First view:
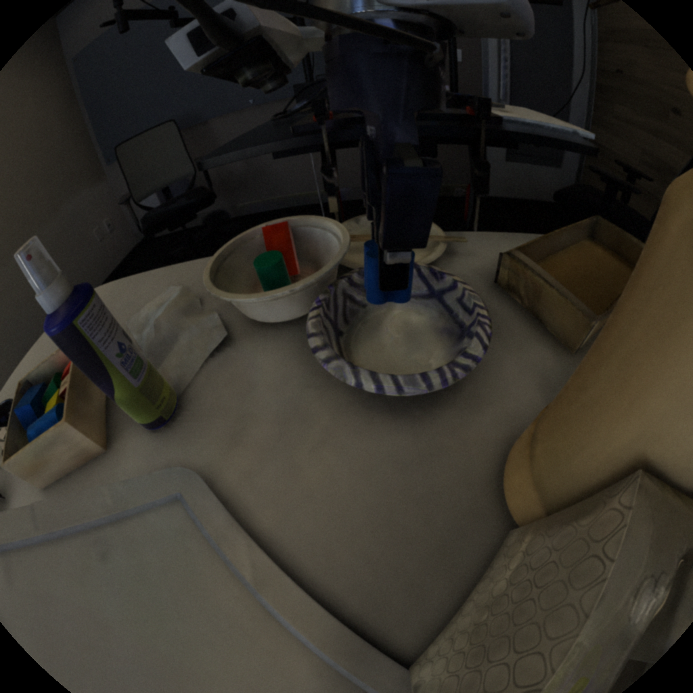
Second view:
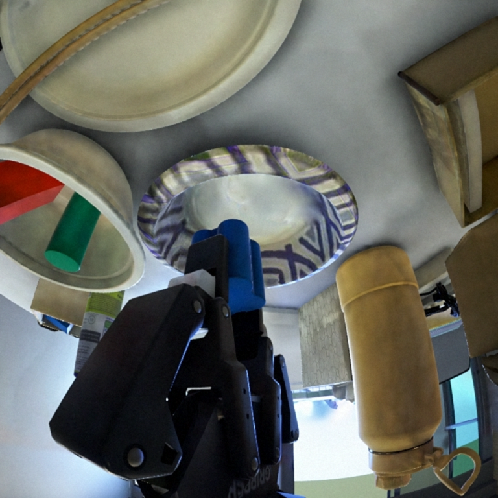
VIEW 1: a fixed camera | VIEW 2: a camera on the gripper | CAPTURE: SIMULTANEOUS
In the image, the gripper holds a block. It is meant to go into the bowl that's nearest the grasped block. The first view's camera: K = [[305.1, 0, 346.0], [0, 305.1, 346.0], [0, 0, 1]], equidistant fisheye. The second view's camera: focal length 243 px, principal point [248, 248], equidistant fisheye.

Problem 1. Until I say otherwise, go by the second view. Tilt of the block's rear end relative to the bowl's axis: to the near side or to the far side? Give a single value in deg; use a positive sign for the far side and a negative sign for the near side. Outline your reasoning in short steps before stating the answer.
If it were straight, the block would be seen about 55° from end-on
It's seen about 48° from end-on
Its rear end leans 55 - 48 = 7° to the near side, so its leading end points to the far side
Answer: -7

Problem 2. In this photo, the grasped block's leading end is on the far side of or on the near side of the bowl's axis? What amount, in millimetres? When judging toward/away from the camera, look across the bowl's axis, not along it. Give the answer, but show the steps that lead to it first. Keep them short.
The second view: leading end at [226, 244], bowl at [248, 248]
The first view: leading end at [387, 291], bowl at [399, 309]
Let g be the gap along the axis, d the offset away from the second view's camera, and s the offset to the right in the second view
s ≈ -13.9 mm
In the second view it looks -2.7 mm out along the axis: 0.83 g + 0.56 d + 0.03 s = -2.7
In the first view it looks 14.4 mm out along the axis: 0.73 g - 0.65 d - 0.19 s = 14.4
Solving: g = 5.4 mm, d = -12.0 mm
Answer: 12.0 mm to the near side
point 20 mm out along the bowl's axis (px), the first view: [399, 289]
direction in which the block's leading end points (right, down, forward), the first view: [0.05, 0.73, 0.68]
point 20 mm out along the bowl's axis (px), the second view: [248, 274]
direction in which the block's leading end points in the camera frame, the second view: [-0.05, -0.75, 0.66]
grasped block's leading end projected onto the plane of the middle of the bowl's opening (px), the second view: [226, 237]
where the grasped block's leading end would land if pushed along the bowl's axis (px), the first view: [387, 296]

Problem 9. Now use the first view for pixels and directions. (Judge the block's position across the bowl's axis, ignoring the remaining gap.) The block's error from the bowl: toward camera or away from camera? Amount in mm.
Away from camera, 15.7 mm.

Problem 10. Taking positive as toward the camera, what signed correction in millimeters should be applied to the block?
+15.7 mm

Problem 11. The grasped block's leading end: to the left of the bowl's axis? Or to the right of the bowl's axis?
left

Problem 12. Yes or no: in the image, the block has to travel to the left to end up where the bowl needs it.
No

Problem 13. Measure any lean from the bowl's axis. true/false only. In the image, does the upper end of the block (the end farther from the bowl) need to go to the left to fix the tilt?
true

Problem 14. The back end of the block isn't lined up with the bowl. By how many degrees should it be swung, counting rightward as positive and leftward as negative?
-4°
